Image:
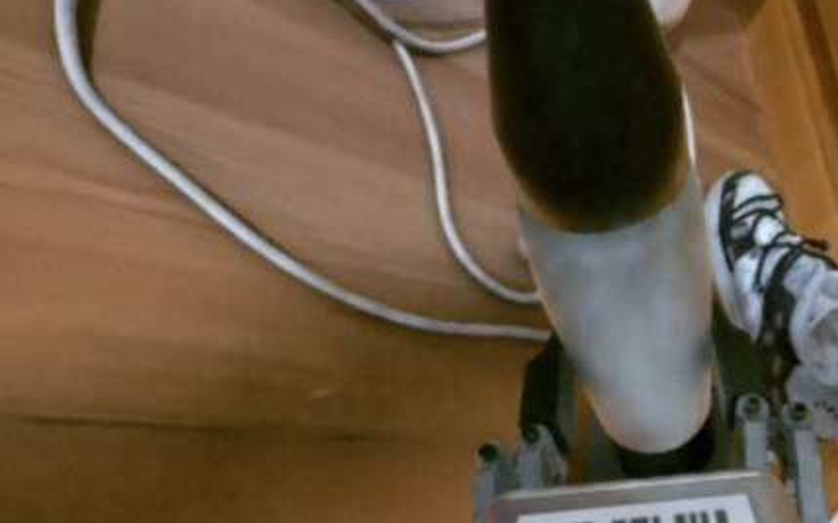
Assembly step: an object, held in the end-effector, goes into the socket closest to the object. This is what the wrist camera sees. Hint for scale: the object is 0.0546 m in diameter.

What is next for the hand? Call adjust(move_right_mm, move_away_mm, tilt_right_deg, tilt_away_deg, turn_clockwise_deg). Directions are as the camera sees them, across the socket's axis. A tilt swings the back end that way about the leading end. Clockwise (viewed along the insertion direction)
adjust(0.5, -5.7, 0, 1, 0)
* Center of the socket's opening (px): [662, 437]
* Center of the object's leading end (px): [653, 403]
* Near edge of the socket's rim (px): [673, 487]
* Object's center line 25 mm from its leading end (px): [648, 377]
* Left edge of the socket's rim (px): [610, 448]
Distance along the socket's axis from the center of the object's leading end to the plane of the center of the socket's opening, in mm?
Unclear at this size: about 20 to 47 mm. A closer look would help.
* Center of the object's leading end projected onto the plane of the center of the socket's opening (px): [659, 428]
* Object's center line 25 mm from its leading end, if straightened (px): [648, 376]
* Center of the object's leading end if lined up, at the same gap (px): [657, 413]
